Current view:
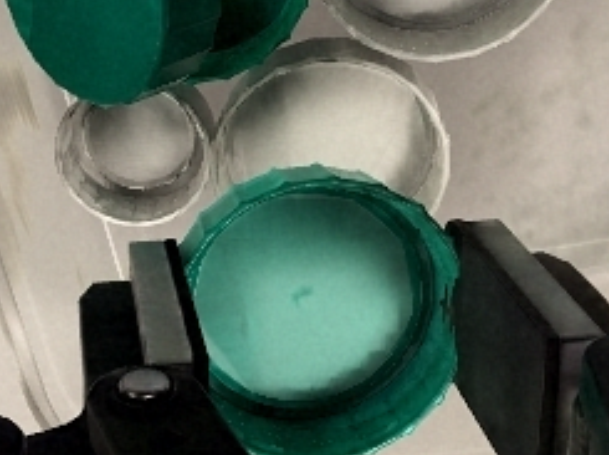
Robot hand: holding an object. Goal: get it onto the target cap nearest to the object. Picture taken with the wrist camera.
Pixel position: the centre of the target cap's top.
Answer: (328, 168)
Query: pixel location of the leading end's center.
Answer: (302, 297)
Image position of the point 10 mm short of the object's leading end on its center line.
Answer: (316, 323)
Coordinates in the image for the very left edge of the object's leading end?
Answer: (161, 304)
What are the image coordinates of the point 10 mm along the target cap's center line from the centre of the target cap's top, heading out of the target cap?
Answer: (328, 193)
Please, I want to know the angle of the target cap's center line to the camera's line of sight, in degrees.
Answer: 24.6
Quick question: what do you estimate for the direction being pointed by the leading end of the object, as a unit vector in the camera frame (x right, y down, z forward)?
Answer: [-0.01, -0.28, 0.96]
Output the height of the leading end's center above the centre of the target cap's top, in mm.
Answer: 39.7
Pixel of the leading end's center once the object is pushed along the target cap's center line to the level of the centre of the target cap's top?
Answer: (305, 178)
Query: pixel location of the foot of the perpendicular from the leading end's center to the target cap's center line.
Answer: (329, 285)
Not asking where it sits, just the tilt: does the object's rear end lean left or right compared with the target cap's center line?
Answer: Right
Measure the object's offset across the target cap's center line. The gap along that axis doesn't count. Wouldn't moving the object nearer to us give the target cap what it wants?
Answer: Yes
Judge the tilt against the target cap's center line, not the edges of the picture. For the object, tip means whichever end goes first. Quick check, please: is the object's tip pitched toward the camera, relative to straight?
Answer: No
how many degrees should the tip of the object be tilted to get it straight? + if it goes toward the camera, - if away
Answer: +10.5°
